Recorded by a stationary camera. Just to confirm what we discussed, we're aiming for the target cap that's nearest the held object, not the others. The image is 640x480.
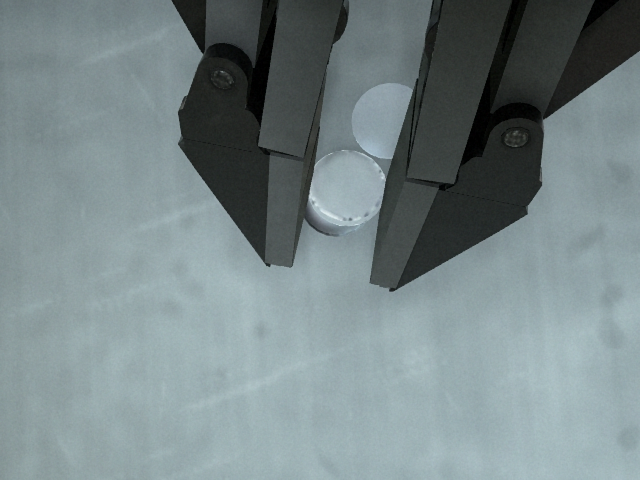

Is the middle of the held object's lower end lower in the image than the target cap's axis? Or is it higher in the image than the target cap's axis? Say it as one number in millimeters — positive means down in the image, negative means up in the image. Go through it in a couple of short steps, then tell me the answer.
Leading end at [346, 189], target cap at [336, 198]
Gap along the axis ≈ 4.2 mm
Pushed straight on, it lands at [346, 192]
Its miss has a component of 5.9 px up in the image
Scale that way ≈ 3.92 px/mm
Offset = 5.9 / 3.92 = 1.5 mm
Final answer: -1.5
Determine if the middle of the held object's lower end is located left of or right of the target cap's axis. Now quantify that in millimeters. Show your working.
Leading end at [346, 189], target cap at [336, 198]
Gap along the axis ≈ 4.2 mm
Pushed straight on, it lands at [346, 192]
Its miss has a component of 9.9 px right
Scale that way ≈ 3.96 px/mm
Offset = 9.9 / 3.96 = 2.5 mm
Final answer: Right, 2.5 mm
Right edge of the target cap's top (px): [375, 197]
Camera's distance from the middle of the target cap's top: 15.1 cm
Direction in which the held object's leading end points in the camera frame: [0.00, 0.29, 0.96]
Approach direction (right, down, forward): [0.03, 0.09, 1.00]
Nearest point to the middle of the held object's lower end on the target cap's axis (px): [336, 195]
